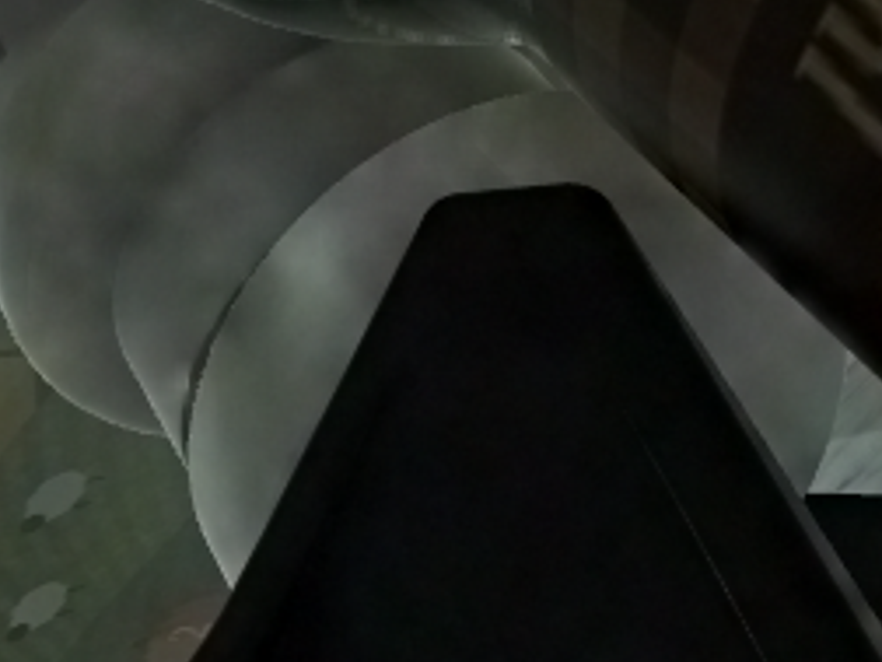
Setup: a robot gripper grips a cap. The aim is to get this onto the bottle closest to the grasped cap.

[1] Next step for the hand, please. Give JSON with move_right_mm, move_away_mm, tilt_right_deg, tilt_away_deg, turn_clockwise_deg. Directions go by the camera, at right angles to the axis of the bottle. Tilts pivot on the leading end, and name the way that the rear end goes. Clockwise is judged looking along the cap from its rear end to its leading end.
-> {"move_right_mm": -2.0, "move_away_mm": -0.1, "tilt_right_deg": -1, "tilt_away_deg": 9, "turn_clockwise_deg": 0}
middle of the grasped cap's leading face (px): (488, 366)
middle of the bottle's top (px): (434, 339)
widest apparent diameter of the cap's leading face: 637 px
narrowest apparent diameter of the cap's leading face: 428 px
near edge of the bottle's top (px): (326, 199)
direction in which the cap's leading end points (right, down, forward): [-0.53, -0.40, 0.75]
